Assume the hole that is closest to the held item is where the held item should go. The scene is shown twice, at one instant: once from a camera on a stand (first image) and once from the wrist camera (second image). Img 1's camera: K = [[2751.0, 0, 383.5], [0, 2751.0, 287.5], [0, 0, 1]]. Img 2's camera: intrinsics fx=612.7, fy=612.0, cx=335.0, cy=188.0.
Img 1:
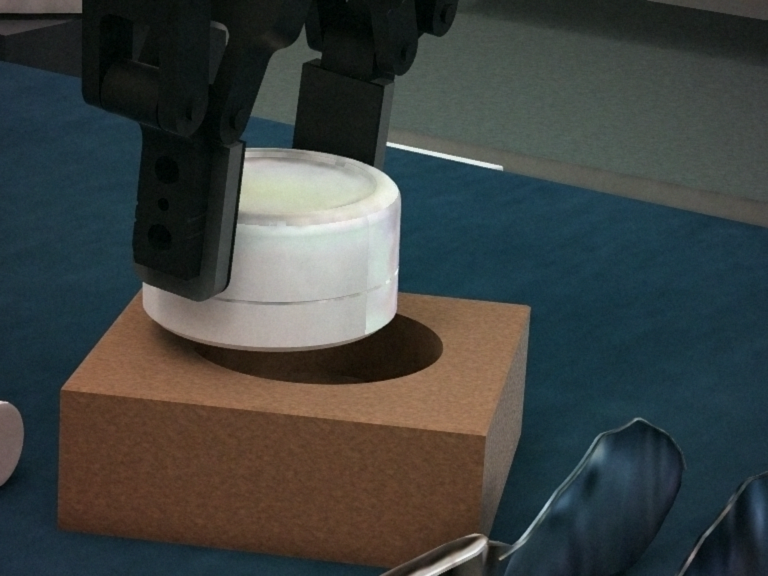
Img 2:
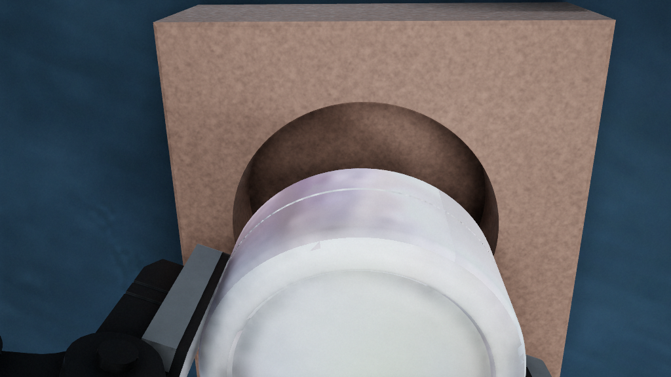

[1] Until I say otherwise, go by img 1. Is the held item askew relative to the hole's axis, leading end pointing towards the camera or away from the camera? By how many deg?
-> away, 1.2°

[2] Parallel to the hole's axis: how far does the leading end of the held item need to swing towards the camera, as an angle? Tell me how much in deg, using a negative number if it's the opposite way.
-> +1.2

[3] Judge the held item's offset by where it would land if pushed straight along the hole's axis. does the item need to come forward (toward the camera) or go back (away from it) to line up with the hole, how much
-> forward, 2 mm

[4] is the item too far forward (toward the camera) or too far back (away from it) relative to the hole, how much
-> too far back, 2 mm

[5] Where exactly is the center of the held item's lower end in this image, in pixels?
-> (269, 310)

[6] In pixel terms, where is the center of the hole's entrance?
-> (315, 340)

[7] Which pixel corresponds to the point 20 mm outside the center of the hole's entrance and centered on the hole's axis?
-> (319, 259)

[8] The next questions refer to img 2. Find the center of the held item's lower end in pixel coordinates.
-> (361, 288)

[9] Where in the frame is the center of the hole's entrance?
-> (363, 231)

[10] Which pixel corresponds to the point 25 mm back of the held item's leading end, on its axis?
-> (360, 361)

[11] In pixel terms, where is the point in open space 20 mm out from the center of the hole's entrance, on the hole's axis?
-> (360, 276)

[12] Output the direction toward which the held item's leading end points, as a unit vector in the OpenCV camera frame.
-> [0.05, -0.40, 0.92]

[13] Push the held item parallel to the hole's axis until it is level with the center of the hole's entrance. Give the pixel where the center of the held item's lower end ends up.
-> (362, 274)

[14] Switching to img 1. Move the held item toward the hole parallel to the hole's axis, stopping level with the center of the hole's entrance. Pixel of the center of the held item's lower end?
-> (268, 334)

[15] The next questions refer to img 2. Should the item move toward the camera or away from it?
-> toward

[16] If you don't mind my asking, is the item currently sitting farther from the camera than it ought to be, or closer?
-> farther
